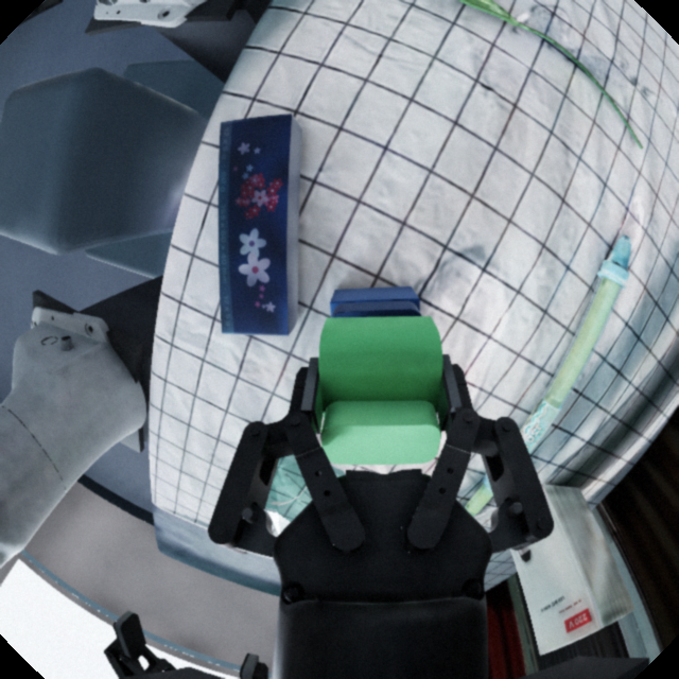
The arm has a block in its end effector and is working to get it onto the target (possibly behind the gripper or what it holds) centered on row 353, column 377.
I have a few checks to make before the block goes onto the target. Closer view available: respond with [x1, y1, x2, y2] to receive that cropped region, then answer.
[290, 260, 470, 440]
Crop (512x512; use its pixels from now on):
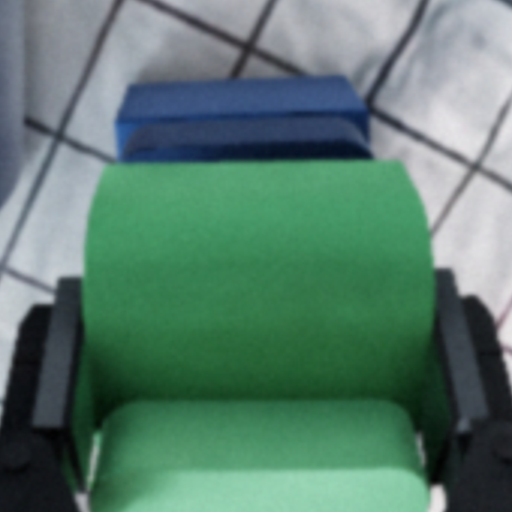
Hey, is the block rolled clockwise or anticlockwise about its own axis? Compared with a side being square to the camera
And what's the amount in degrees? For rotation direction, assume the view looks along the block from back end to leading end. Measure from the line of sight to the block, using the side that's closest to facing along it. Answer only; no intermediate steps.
clockwise, 3°
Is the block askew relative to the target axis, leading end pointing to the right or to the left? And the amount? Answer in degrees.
right, 1°
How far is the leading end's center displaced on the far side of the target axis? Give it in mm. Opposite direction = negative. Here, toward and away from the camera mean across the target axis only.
0.9
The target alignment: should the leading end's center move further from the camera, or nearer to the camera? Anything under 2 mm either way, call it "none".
none
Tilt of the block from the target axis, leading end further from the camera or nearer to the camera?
nearer
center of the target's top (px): (249, 266)
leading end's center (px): (253, 294)
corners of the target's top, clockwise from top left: (109, 148), (381, 137), (371, 370), (130, 378)
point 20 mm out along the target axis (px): (253, 306)
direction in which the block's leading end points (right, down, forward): [0.08, -0.42, 0.91]
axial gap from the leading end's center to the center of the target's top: 12.7 mm
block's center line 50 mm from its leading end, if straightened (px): (265, 428)
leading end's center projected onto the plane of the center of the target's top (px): (251, 269)
